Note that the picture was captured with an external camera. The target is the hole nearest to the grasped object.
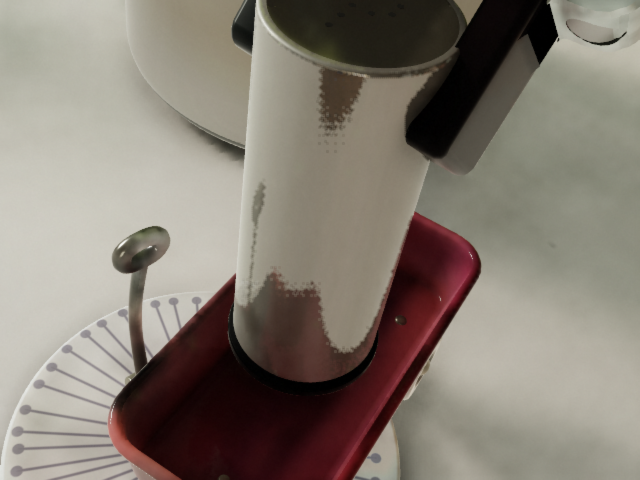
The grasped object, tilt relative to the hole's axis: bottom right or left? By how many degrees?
Right, 1 deg
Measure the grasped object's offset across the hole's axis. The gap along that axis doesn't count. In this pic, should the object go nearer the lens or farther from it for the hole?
Farther
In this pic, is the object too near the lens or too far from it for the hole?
Too near
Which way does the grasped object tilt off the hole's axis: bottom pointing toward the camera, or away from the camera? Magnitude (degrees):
Away, 1 deg
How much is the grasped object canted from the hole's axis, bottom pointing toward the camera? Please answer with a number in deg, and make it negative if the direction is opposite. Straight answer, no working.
-1
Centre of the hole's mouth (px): (319, 326)
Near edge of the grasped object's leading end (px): (287, 395)
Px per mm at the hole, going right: 4.3
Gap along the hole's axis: 3 mm
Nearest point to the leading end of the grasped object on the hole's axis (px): (321, 318)
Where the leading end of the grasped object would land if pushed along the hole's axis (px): (301, 340)
